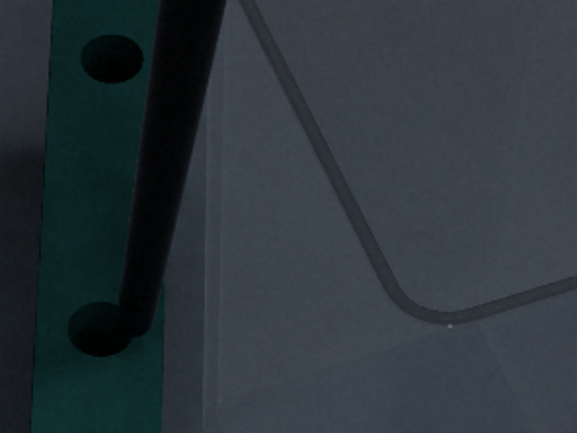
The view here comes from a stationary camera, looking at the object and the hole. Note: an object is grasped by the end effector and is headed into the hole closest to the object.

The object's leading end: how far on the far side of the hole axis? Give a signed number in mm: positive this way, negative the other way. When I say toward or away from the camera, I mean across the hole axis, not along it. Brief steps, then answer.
Leading end at (133, 328), hole at (100, 329)
Gap along the axis ≈ 3.0 mm
Pushed straight in, it lands at (133, 342)
Its miss has a component of 13.1 px nearer to the camera
Scale that way ≈ 6.83 px/mm
Offset = 13.1 / 6.83 = 1.9 mm
So: -1.9

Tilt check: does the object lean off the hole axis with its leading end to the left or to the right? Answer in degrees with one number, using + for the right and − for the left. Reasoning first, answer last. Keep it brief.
Leading end at (133, 328)
50 mm back along its center line: (177, 83)
If it were straight, that would be at (139, 69)
The difference has a component of 38.0 px to the right
At about 9.17 px/mm, that's 38.0 / 9.17 = 4.1 mm
Its top leans asin(4.1 / 50) = 5° that way, so its leading end points to the left
So: -5

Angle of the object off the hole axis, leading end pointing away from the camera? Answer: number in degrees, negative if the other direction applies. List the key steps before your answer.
Leading end at (133, 328)
50 mm back along its center line: (177, 83)
If it were straight, that would be at (139, 69)
The difference has a component of 12.2 px nearer to the camera
At about 7.19 px/mm, that's 12.2 / 7.19 = 1.7 mm
Its top leans asin(1.7 / 50) = 2° that way, so its leading end points further from the camera
So: 2
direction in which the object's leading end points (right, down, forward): [-0.11, 0.56, 0.82]
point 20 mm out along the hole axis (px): (101, 232)
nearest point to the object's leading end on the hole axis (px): (100, 314)
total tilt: 5°
